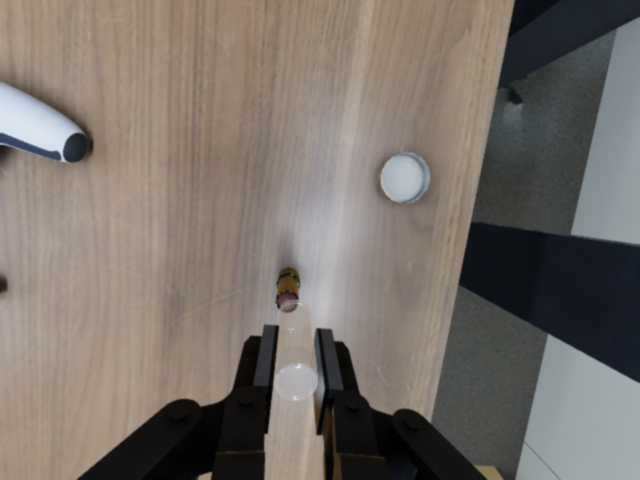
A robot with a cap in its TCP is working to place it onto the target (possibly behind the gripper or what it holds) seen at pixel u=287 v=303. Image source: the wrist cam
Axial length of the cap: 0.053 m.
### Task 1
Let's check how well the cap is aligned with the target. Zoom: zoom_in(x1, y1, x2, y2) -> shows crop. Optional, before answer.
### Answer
zoom_in(250, 250, 350, 350)
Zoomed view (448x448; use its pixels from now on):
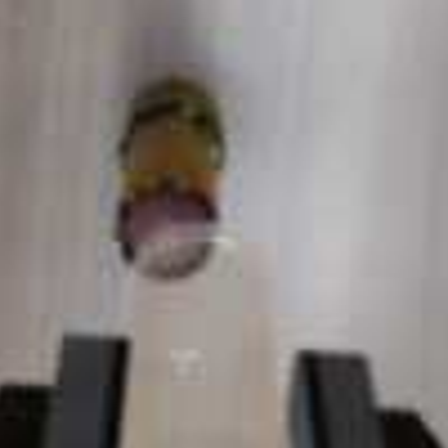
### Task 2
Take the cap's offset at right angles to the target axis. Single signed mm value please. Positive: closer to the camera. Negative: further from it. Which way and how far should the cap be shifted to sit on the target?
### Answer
-3
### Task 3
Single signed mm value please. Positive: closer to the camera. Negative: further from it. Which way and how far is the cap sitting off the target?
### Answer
3
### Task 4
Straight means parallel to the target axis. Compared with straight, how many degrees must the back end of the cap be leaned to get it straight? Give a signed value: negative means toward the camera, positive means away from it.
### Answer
-8°
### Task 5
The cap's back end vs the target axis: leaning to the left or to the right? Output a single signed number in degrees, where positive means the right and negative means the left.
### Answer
1
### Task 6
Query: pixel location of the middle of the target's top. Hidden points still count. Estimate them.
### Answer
(166, 238)
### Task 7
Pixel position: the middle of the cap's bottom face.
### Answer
(198, 290)
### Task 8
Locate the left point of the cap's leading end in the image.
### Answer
(123, 290)
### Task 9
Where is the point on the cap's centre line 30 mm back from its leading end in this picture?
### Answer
(202, 439)
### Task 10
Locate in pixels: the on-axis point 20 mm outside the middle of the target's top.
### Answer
(162, 292)
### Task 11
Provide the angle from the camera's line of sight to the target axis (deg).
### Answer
19°
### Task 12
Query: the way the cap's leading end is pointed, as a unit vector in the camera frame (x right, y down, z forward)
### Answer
[-0.09, -0.28, 0.96]
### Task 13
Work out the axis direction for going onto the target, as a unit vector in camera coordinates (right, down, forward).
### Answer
[-0.08, -0.14, 0.99]
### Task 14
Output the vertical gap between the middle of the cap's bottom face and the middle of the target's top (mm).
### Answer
27 mm
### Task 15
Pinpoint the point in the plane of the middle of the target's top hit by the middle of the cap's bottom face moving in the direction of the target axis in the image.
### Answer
(198, 219)
